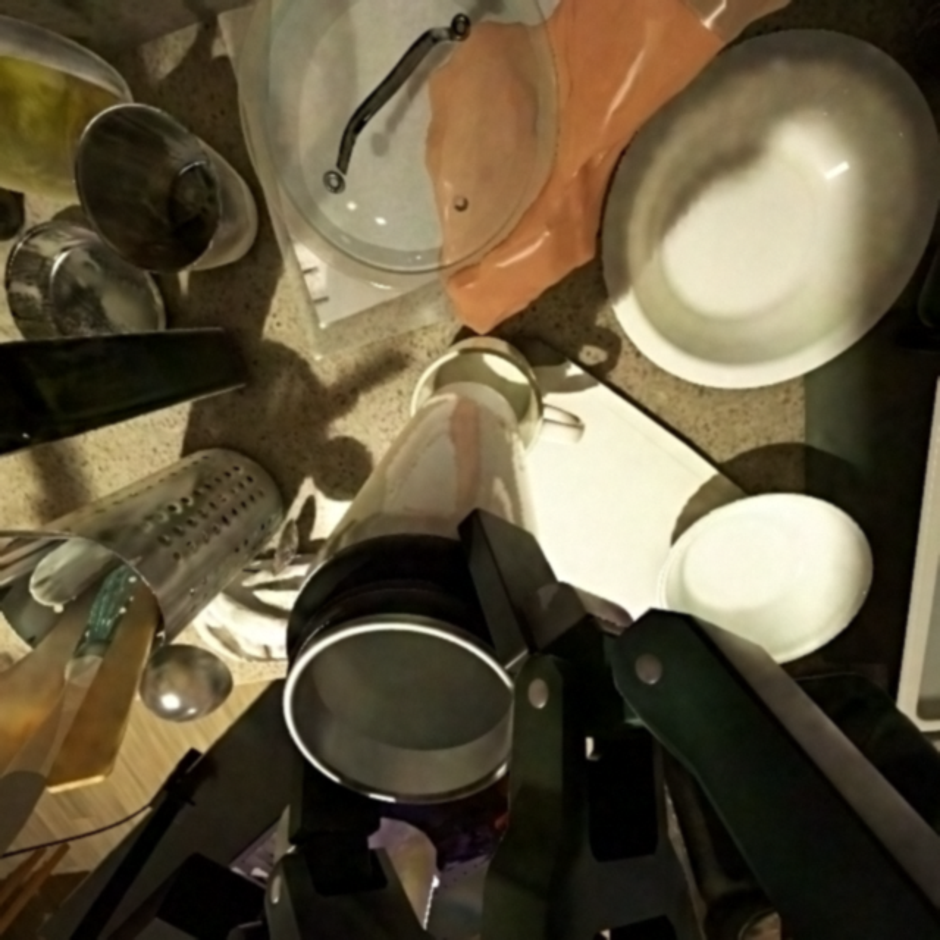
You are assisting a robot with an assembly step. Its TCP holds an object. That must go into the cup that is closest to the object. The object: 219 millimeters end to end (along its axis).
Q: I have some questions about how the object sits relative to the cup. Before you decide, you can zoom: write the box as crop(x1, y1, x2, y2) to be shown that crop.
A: crop(290, 270, 760, 740)
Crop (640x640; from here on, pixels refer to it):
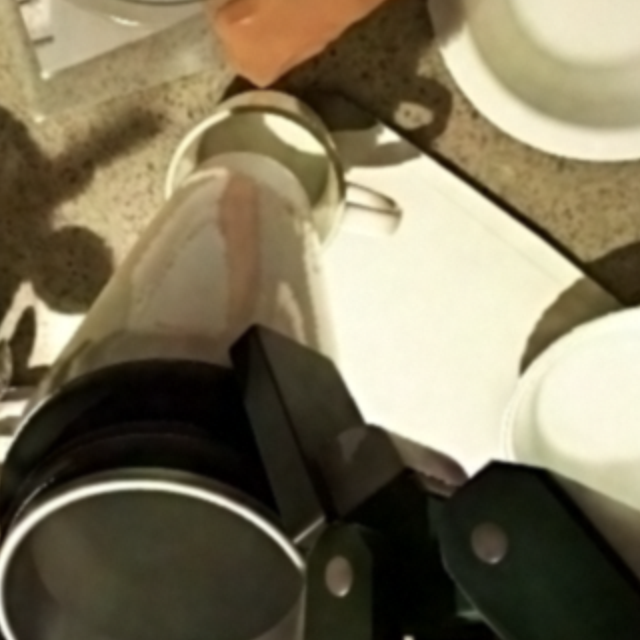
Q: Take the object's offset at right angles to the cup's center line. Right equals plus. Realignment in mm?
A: 5.6 mm
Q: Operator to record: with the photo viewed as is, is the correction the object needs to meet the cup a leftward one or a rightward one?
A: Rightward
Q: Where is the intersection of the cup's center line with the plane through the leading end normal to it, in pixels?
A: (252, 208)
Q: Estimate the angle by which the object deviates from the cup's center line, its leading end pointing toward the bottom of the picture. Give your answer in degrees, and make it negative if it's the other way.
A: -1
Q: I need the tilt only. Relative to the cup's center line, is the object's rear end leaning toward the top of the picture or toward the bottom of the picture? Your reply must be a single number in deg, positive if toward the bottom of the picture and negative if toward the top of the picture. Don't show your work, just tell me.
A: 1
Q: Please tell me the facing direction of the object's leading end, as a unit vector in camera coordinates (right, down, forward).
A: [0.05, -0.36, 0.93]
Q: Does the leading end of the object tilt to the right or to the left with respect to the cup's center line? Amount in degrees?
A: 1 degree left
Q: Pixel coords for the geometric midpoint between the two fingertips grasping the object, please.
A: (157, 446)
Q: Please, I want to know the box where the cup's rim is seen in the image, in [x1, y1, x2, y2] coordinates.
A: [173, 113, 337, 276]
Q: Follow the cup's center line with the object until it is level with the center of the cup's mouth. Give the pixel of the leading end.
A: (243, 212)
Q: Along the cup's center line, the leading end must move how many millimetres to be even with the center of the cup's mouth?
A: Unclear when looking along the axis: probably 1 to 34 mm. A look from the side would help.
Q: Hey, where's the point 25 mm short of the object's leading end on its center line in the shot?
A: (237, 239)
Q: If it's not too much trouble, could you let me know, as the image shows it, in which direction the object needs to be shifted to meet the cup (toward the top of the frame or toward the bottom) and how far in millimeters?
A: Toward the top of the frame, 7.4 mm
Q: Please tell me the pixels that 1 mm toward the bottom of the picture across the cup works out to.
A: 1.9
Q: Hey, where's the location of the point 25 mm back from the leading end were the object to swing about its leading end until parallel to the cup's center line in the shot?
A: (236, 237)
